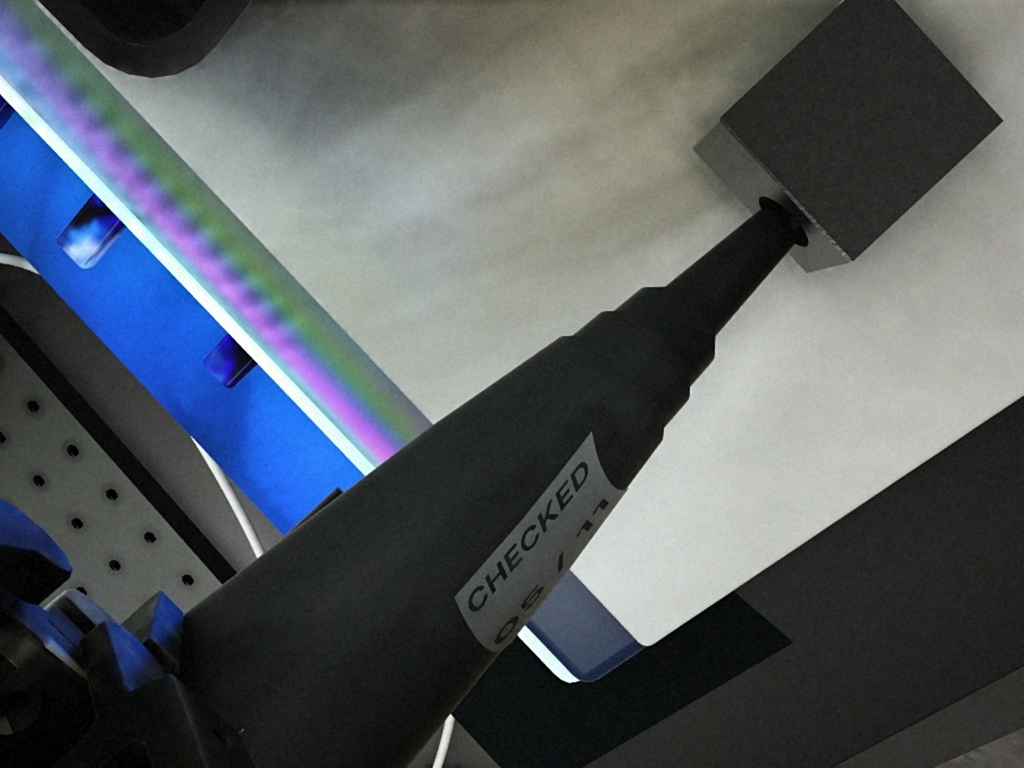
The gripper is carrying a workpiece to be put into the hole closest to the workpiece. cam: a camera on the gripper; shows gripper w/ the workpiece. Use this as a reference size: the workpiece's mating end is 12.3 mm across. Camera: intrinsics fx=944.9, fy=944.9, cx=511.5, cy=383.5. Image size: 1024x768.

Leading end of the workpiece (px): (775, 228)
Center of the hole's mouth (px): (783, 221)
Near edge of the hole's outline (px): (791, 214)
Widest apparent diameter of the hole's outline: 68 px
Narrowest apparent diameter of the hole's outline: 21 px
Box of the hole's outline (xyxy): [758, 196, 808, 246]
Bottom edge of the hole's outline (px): (807, 246)
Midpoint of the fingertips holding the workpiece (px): (227, 749)
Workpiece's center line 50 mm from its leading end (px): (603, 394)
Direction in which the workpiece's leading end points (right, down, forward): [0.72, -0.67, 0.19]
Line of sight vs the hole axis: 73°
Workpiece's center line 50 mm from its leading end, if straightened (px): (595, 397)
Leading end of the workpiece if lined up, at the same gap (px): (778, 226)
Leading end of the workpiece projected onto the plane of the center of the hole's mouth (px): (780, 223)
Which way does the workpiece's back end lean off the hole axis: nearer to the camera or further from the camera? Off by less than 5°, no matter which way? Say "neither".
Nearer
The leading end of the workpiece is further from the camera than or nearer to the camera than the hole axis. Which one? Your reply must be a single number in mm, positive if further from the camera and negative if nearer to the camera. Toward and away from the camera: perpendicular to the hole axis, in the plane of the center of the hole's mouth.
1.9
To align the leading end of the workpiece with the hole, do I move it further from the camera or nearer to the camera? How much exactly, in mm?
Nearer, 1.9 mm
